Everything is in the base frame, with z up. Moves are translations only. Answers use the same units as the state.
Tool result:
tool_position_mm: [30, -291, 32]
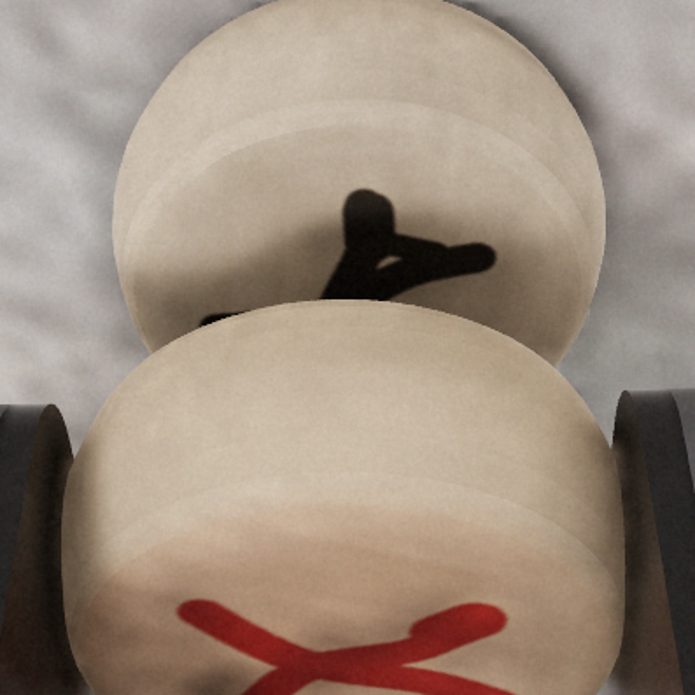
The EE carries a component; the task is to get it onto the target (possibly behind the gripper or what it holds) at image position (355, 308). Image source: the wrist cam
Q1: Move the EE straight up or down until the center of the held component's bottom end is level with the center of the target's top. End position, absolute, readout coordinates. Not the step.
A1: [30, -291, 22]
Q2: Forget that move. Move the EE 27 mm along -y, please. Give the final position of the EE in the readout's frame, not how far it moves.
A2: [30, -318, 32]
